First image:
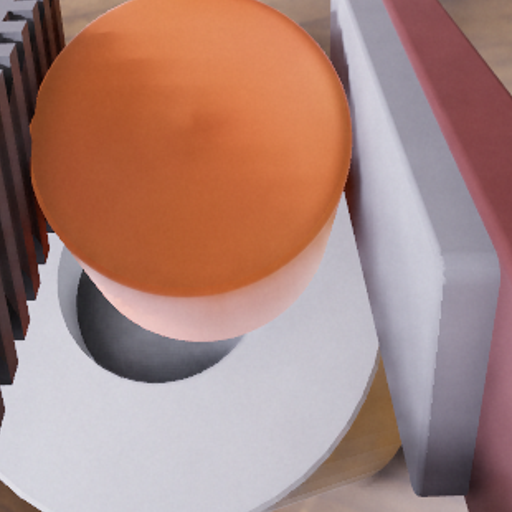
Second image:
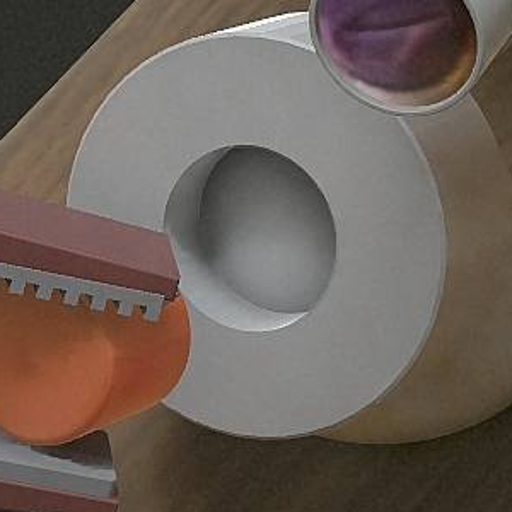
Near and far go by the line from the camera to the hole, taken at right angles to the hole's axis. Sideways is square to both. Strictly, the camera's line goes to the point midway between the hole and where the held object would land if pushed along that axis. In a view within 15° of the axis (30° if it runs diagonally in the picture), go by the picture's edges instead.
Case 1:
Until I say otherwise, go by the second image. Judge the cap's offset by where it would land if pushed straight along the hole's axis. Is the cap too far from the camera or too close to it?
Too far from the camera, by 8.6 mm.

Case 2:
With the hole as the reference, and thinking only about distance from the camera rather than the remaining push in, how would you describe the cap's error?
Further from the camera than the target

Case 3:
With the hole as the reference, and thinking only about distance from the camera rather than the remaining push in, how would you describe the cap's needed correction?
Closer to the camera

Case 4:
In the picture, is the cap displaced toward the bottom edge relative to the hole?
Yes

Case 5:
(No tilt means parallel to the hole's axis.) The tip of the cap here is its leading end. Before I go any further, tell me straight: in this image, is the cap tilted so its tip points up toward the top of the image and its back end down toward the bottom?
No

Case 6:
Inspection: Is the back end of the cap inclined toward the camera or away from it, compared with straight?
The back end is inclined 3° away from the camera.

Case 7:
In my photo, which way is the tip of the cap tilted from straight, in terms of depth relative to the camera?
Toward the camera

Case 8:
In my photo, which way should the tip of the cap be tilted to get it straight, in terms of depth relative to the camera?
Away from the camera
